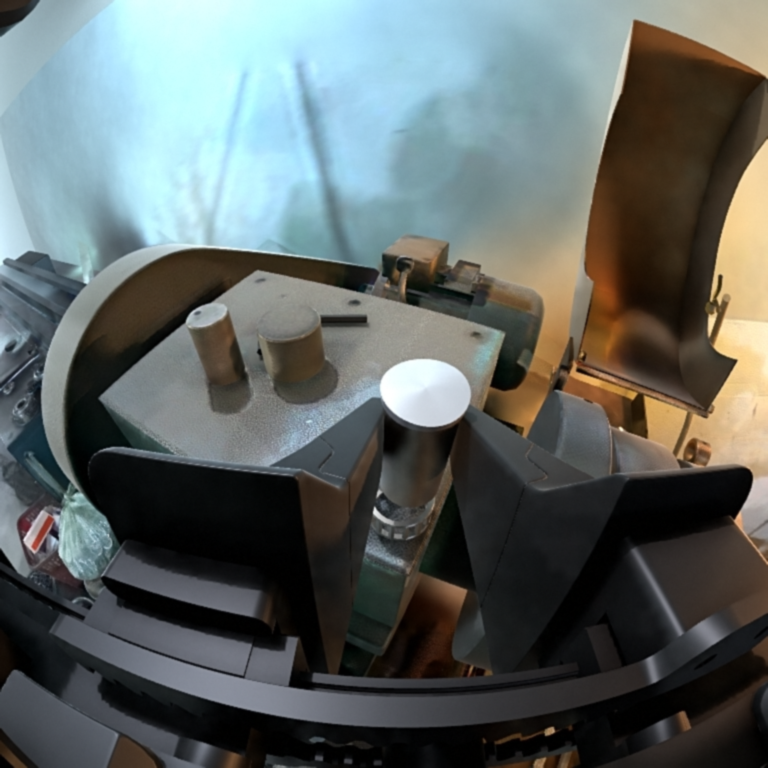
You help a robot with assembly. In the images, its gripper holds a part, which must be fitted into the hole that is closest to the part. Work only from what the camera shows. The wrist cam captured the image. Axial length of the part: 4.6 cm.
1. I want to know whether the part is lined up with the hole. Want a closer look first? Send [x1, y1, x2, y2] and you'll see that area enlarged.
[280, 290, 530, 540]
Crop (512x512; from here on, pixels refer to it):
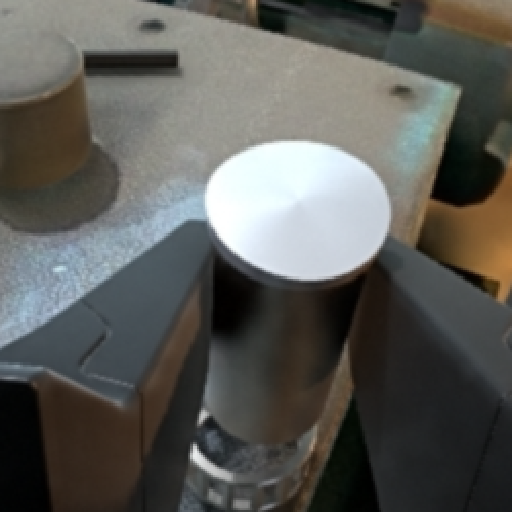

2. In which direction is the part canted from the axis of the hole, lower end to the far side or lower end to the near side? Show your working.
Lower end at [265, 392]
30 mm back along its center line: [285, 283]
If it were straight, that would be at [280, 275]
The difference has a component of 6.6 px to the near side
At about 5.89 px/mm, that's 6.6 / 5.89 = 1.1 mm
Its top leans asin(1.1 / 30) = 2° that way, so its lower end points to the far side
Answer: far side
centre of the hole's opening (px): [247, 421]
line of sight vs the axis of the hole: 29 deg
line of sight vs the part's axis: 29 deg
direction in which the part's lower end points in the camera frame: [-0.03, 0.68, 0.73]
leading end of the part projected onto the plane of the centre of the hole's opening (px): [261, 423]
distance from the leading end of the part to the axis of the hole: 2.5 mm
